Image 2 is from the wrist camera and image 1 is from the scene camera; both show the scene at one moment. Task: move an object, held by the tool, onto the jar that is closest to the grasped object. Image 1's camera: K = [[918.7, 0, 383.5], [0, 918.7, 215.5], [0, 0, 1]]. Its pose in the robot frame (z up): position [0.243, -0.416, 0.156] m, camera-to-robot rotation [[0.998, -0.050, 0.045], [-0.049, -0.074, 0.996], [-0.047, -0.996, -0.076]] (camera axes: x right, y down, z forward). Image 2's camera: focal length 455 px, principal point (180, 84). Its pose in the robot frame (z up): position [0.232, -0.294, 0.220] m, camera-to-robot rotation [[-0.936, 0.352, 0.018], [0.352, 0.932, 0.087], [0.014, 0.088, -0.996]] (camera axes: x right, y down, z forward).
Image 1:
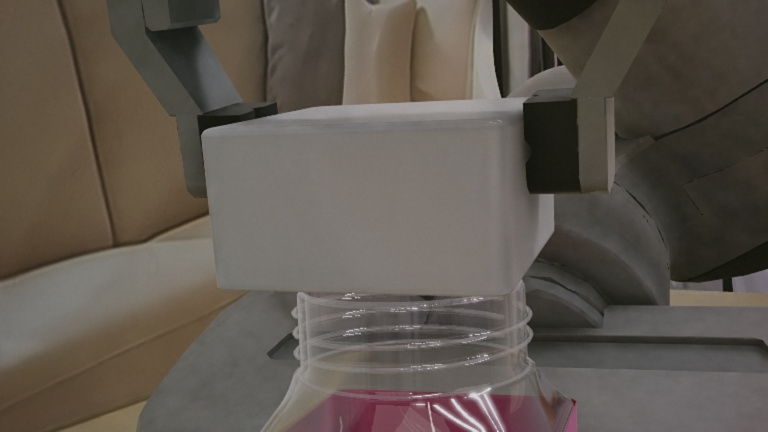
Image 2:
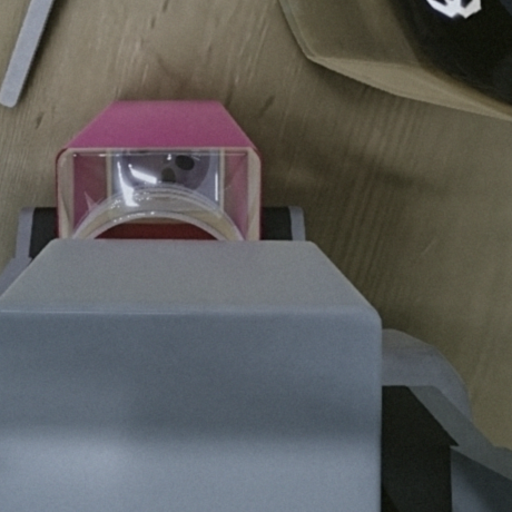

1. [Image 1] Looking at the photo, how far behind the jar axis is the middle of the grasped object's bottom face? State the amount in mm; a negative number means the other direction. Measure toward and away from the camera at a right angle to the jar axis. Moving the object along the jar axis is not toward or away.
12.6
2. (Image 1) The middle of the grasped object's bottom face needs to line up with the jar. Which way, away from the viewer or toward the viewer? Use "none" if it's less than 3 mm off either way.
toward
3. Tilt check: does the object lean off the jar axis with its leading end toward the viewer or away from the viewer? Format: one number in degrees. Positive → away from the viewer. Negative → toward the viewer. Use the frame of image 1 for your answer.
6
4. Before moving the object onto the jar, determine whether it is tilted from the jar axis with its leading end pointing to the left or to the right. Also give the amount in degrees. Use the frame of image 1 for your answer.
right, 1 deg
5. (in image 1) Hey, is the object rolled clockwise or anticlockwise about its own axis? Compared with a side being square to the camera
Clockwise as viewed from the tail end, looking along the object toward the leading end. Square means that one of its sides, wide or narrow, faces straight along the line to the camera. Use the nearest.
clockwise
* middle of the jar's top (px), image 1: (410, 283)
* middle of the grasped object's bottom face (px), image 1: (399, 257)
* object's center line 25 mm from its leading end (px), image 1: (392, 134)
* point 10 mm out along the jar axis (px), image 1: (407, 230)
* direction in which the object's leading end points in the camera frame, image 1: [0.06, 0.98, 0.18]
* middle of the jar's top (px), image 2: (155, 312)
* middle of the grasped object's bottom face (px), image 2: (181, 376)
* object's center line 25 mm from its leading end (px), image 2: (181, 482)
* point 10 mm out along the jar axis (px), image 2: (153, 344)
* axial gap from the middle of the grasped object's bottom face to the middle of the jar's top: 3.4 mm
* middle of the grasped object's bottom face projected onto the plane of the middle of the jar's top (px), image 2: (181, 364)
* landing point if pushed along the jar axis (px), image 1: (400, 274)
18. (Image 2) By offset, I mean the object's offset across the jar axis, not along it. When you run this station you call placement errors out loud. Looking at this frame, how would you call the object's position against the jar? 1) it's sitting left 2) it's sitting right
2
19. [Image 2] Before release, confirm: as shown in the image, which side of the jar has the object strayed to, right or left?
Right
